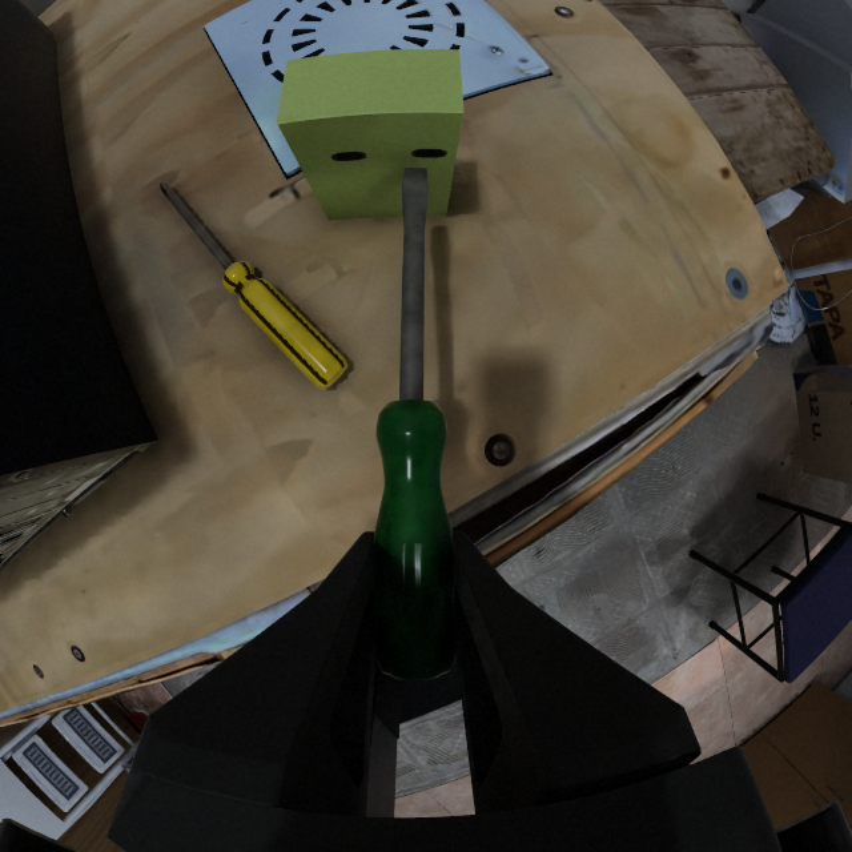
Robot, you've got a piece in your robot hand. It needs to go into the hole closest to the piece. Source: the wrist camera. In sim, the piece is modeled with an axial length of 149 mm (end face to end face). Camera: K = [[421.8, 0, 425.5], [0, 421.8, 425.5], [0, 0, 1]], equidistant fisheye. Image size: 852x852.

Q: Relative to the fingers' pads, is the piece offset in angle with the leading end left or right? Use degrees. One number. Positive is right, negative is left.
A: 1
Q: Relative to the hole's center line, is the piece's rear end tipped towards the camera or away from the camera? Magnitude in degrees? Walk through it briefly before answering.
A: If it were straight, the piece would be seen about 60° from end-on
It's seen about 47° from end-on
Its rear end leans 60 - 47 = 13° towards the camera, so its leading end points away from the camera
Answer: 13° towards
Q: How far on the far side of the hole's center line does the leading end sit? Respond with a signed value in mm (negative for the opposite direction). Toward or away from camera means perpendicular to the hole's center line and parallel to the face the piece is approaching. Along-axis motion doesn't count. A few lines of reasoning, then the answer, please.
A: Leading end at (415,168), hole at (429,153)
Gap along the axis ≈ 5.3 mm
Pushed straight in, it lands at (415,155)
Its miss has a component of 2.0 px away from the camera
Scale that way ≈ 1.53 px/mm
Offset = 2.0 / 1.53 = 1.3 mm
Answer: 1.3
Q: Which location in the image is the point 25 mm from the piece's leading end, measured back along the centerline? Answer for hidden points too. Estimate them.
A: (415,228)
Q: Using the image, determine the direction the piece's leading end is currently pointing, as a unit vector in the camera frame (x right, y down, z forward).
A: [-0.01, -0.99, 0.14]
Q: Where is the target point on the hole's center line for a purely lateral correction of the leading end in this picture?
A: (429,166)
